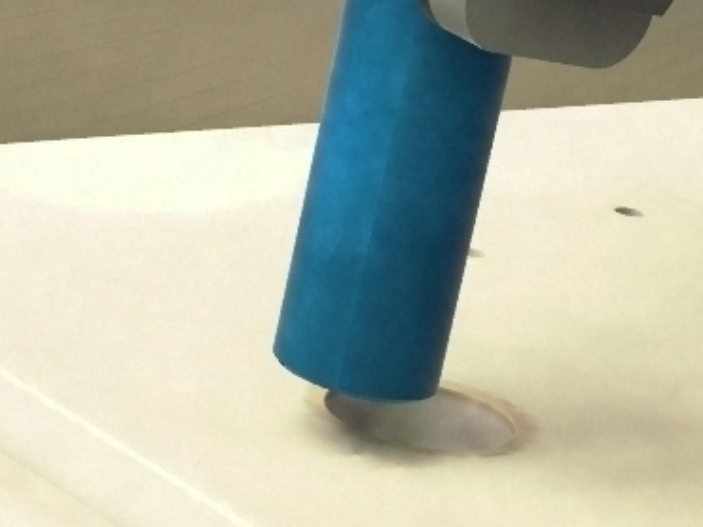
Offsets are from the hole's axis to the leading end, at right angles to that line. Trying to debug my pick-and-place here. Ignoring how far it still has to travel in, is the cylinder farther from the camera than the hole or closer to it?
Closer
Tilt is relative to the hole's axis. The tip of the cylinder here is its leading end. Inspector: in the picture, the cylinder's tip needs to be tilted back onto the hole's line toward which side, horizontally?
Right
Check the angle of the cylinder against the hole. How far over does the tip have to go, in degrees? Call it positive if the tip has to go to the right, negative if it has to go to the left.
+3°
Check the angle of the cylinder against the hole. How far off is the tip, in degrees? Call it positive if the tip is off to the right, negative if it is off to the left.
-3°
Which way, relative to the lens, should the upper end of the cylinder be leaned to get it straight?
Toward the lens
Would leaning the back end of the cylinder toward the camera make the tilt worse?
No
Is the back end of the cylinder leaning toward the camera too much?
No
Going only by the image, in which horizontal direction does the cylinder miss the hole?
Leftward
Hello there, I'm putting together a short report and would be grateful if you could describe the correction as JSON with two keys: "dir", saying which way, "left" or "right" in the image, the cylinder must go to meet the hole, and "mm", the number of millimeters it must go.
{"dir": "right", "mm": 6.7}
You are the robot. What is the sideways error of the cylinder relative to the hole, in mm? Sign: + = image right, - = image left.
-6.7 mm
